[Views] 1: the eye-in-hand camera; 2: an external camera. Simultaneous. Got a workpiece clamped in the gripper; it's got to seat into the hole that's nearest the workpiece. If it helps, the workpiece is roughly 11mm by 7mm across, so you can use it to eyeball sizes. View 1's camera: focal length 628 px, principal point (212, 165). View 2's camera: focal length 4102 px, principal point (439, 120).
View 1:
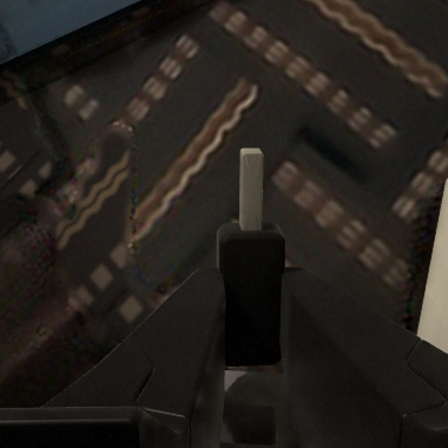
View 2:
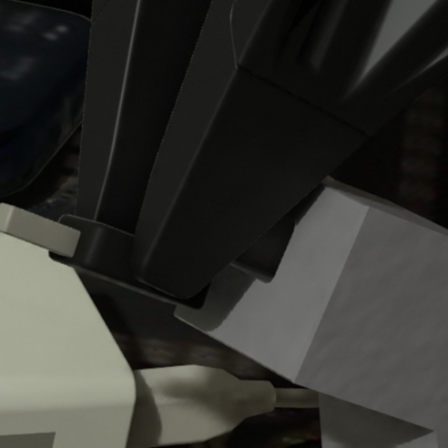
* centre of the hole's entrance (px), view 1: (233, 422)
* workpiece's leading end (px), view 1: (248, 357)
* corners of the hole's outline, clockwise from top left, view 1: (192, 401), (277, 406), (278, 445), (185, 440)
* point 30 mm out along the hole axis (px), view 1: (236, 246)
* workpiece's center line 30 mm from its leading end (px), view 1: (251, 192)
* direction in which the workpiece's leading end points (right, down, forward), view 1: [0.00, 0.97, 0.23]
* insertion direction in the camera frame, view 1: [-0.01, 0.98, 0.21]
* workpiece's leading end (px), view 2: (192, 285)
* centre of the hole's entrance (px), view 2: (256, 239)
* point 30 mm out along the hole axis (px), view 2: (104, 183)
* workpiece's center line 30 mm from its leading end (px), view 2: (39, 227)
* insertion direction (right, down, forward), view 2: [0.70, 0.29, 0.66]
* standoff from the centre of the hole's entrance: 6.2 mm
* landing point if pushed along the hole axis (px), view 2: (222, 296)
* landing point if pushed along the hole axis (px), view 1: (248, 389)

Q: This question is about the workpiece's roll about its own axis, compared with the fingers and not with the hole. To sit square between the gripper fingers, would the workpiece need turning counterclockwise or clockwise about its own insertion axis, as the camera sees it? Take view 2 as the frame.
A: Clockwise

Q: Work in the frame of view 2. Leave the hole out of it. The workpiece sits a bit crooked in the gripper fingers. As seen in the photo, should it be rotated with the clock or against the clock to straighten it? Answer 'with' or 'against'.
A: with

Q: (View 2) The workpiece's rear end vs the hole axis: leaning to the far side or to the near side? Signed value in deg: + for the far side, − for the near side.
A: 0

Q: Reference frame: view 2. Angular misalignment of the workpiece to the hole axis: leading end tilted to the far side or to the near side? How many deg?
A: 0°

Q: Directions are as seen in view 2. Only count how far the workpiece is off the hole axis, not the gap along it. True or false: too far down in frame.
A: True

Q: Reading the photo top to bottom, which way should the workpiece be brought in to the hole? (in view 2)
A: Toward the top

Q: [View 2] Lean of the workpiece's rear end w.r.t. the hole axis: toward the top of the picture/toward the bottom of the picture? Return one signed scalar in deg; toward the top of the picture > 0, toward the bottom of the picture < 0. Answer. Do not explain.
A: 1

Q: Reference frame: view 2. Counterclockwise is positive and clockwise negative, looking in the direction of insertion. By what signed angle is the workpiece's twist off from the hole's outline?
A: +8°

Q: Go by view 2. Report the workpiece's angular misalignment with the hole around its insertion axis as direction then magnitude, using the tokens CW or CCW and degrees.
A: CCW 8

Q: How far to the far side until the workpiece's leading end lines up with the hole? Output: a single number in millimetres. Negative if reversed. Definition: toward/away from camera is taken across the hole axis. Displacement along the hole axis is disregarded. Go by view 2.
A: -3.0

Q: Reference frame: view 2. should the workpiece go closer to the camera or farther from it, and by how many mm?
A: closer to the camera, 3.0 mm

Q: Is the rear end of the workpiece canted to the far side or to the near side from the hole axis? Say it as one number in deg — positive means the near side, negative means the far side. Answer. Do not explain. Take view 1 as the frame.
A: 1
